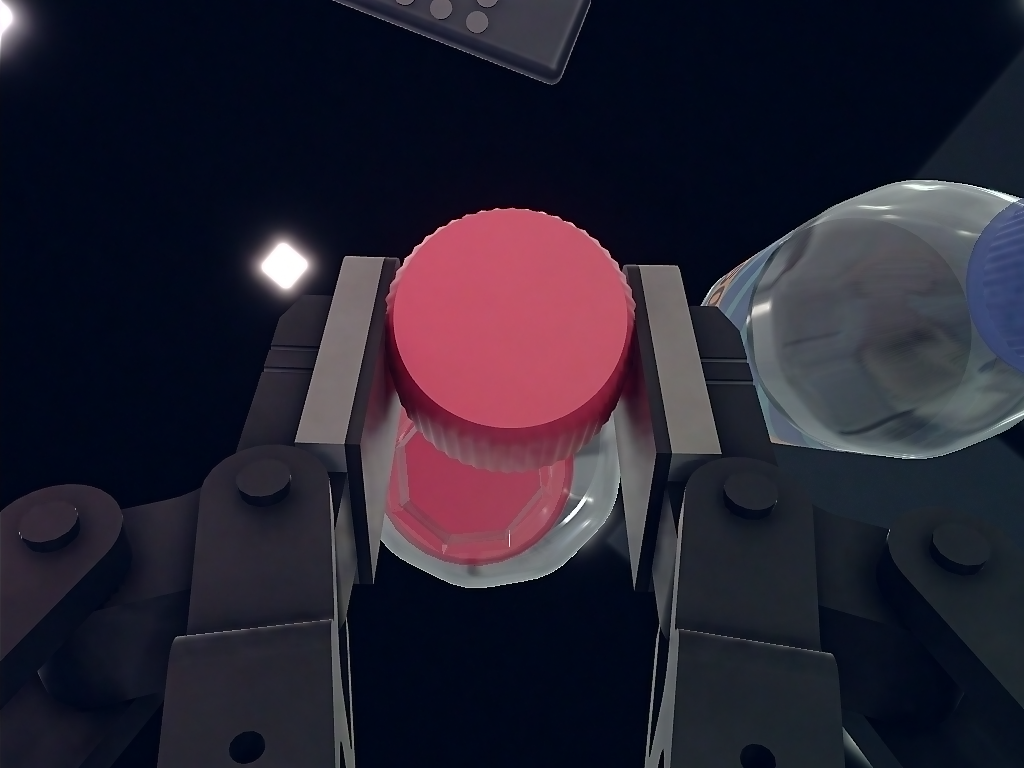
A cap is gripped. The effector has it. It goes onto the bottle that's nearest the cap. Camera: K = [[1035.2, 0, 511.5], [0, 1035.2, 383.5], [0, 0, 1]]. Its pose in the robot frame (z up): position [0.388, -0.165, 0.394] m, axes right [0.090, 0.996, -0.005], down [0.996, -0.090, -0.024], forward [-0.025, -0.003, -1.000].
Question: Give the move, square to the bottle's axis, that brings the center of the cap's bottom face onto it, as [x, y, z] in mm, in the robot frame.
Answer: [14.9, -7.3, 0.0]
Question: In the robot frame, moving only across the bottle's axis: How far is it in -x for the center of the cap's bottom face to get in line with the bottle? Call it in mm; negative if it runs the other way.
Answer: -14.9
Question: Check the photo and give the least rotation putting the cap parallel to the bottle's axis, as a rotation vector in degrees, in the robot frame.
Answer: [2, 16, 0]
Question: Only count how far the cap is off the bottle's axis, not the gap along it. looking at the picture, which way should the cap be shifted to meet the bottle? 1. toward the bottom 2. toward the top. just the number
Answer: 1
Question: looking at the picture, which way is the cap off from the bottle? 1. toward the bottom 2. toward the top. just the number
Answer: 2
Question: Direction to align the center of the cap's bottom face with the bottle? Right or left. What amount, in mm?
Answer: 5.9 mm left
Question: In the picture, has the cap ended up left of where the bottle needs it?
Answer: No
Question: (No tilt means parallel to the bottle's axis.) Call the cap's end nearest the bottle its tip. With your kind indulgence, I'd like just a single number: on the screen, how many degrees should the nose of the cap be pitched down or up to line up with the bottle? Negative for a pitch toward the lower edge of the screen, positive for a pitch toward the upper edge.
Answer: +16°
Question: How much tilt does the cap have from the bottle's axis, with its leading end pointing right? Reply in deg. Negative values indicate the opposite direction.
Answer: -1
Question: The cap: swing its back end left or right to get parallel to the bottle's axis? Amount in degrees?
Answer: 1° left
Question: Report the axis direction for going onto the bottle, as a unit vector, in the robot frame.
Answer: [0.00, 0.00, -1.00]
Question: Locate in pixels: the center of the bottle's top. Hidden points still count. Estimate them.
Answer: (469, 471)
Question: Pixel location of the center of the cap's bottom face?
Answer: (509, 358)
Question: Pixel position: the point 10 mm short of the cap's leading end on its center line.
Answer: (510, 332)
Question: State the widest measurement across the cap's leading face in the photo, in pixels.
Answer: 233
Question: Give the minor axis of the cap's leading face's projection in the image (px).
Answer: 220
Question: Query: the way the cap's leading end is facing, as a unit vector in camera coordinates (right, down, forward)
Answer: [-0.01, 0.29, 0.96]
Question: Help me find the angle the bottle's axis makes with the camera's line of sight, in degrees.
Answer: 4
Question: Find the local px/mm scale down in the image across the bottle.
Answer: 7.0
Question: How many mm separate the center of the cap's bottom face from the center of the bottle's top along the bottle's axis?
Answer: Hard to tell when looking along the axis: roughly 2 to 18 mm. A look from the side would help.
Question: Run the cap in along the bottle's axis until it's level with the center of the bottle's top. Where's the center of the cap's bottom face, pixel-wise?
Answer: (510, 363)
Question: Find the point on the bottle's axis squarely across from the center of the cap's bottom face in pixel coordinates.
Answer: (463, 477)
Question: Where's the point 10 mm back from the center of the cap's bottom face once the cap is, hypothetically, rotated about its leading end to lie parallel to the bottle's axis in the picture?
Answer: (508, 354)
